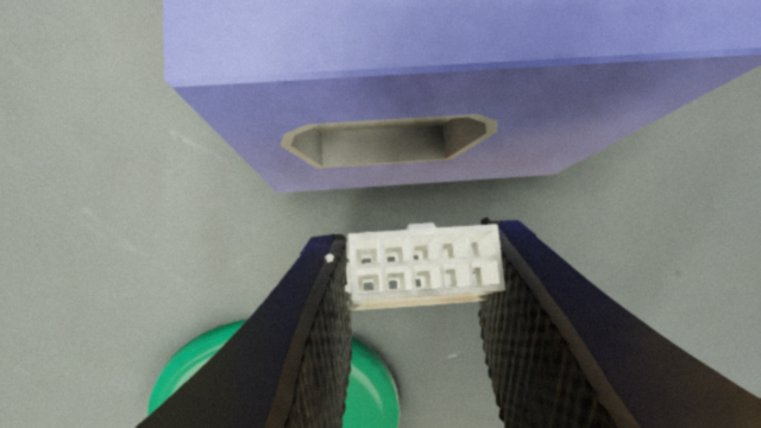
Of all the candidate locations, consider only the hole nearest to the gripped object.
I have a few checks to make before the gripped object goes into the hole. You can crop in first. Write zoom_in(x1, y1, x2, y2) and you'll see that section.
zoom_in(230, 10, 620, 400)
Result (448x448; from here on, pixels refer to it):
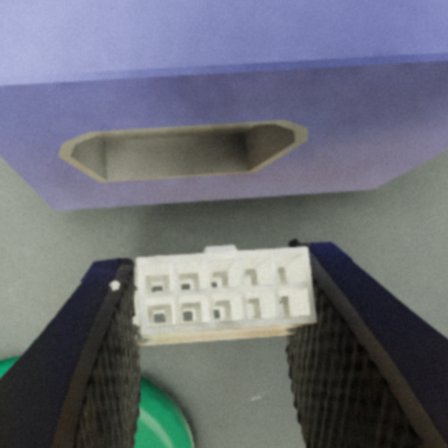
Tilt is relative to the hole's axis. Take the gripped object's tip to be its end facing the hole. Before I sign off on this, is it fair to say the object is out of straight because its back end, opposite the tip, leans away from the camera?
No
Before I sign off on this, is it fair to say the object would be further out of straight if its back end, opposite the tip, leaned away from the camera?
No
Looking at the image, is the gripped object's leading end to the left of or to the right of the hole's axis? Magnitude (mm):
Right, 3.2 mm
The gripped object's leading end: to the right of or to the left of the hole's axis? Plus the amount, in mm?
Right, 3.2 mm
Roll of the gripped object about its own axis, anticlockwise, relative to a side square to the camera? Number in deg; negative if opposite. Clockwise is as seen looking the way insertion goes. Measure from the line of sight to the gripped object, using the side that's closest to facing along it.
-6.7
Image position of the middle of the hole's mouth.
(182, 155)
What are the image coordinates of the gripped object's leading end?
(212, 258)
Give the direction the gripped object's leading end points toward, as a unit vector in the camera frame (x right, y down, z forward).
[-0.07, -0.98, 0.21]
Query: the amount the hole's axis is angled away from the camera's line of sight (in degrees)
74.6°
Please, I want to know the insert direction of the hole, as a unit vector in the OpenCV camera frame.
[-0.08, -0.99, 0.13]
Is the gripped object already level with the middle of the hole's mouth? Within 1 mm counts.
No
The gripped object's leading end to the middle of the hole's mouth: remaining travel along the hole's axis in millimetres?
16.0 mm
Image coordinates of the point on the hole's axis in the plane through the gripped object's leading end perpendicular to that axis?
(190, 260)
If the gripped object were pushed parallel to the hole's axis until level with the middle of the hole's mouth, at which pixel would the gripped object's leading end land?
(203, 154)
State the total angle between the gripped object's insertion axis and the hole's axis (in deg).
4.8°
